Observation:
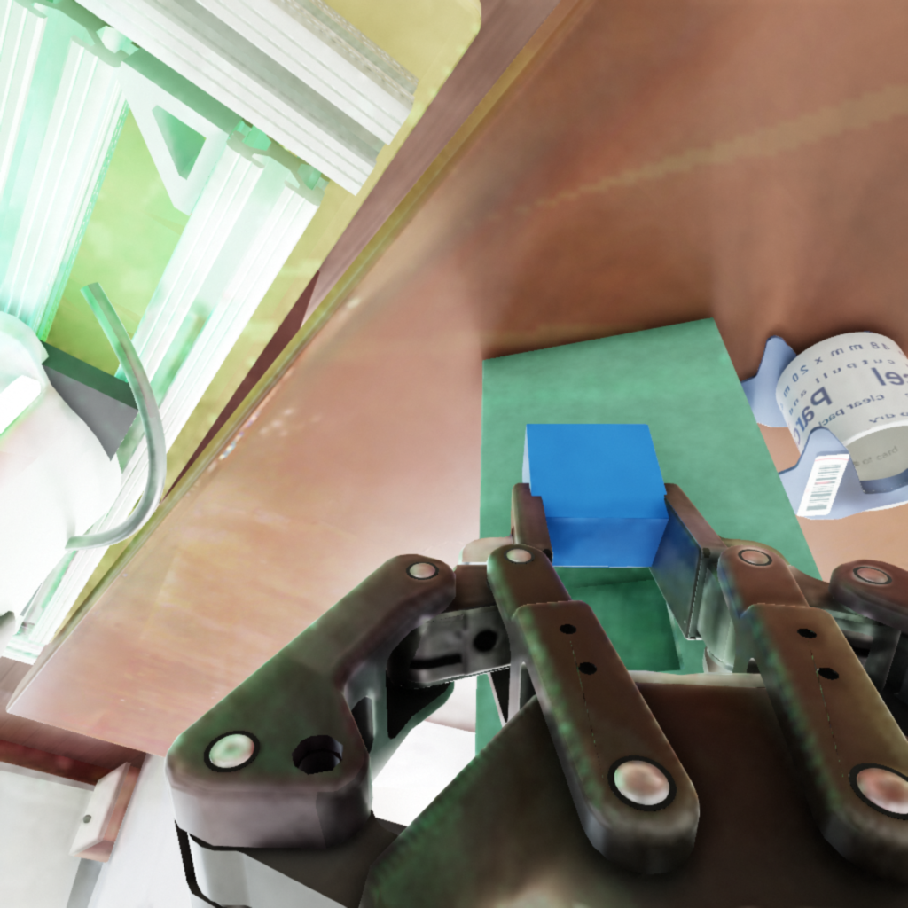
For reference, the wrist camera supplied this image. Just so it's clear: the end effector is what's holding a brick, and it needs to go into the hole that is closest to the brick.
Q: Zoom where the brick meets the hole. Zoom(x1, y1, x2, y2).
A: zoom(440, 420, 830, 810)
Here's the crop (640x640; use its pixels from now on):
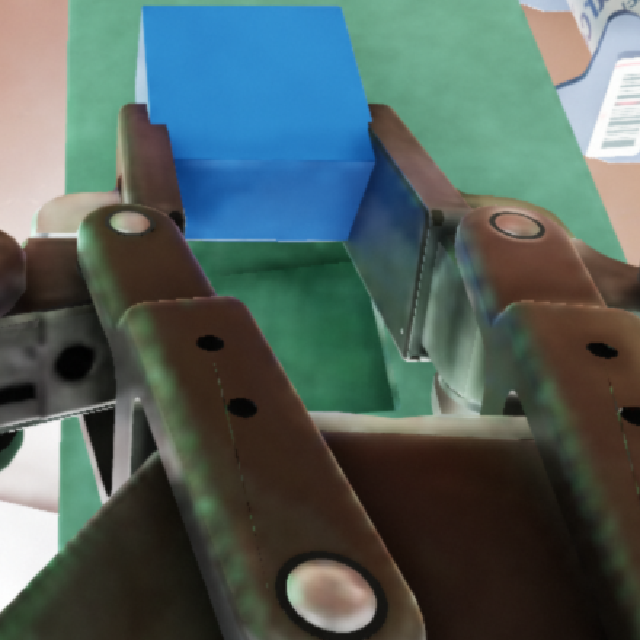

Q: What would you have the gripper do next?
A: Swing the brick's rear end 13.9 degrees to the left, pivoting on its leading end. Move the brick 13.3 mm toward the viewer. Then slide it straight in.

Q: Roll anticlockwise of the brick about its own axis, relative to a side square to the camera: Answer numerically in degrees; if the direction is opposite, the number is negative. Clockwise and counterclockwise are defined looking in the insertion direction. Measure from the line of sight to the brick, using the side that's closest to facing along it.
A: 14.7

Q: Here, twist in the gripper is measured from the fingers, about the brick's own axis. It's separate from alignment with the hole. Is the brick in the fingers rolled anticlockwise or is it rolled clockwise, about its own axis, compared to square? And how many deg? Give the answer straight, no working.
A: 0.2 degrees clockwise
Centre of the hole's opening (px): (268, 317)
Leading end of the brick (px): (234, 176)
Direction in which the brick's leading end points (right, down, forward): [0.02, 0.71, 0.71]
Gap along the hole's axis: 22.6 mm
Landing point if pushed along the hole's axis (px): (249, 253)
